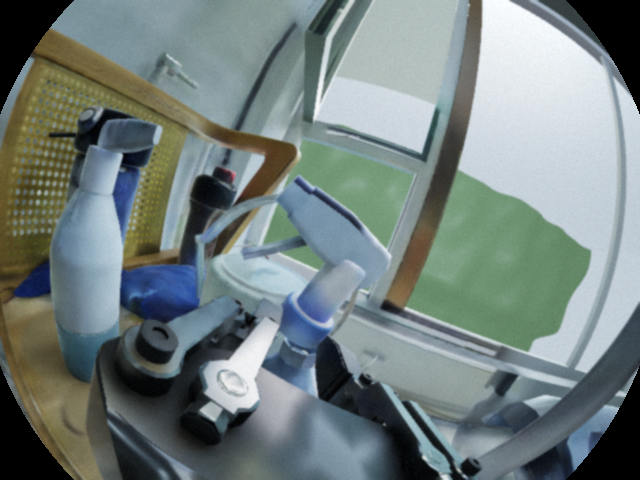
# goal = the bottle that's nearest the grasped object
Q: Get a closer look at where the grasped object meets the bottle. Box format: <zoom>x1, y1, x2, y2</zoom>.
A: <zoom>170, 180, 440, 450</zoom>
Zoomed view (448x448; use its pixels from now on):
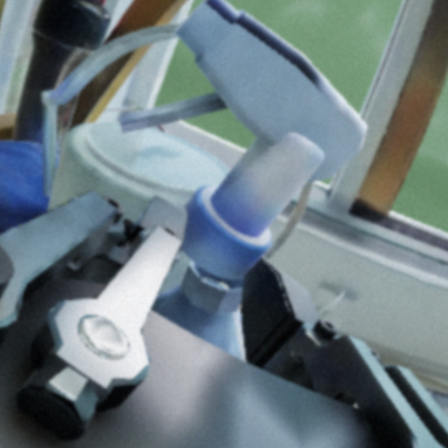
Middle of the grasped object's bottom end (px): (210,245)
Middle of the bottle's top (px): (220,271)
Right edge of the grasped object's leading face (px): (246,270)
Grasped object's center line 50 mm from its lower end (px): (298,138)
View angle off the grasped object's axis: 61°
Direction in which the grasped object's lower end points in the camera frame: [-0.59, 0.79, 0.16]
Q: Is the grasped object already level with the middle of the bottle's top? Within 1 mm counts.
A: No
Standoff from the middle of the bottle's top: 17.0 mm
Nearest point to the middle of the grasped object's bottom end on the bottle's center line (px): (235,237)
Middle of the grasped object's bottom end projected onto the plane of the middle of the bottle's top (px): (196,281)
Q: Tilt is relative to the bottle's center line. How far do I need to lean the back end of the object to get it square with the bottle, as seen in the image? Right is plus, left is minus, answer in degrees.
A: -16°
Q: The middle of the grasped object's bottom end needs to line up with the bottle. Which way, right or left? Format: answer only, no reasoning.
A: Right
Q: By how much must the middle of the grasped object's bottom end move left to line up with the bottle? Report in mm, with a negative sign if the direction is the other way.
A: -7.3
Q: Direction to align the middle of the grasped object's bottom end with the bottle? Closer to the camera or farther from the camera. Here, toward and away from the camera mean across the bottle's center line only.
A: Farther
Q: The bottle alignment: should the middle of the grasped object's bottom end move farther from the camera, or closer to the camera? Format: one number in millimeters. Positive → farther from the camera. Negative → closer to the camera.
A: +13.8
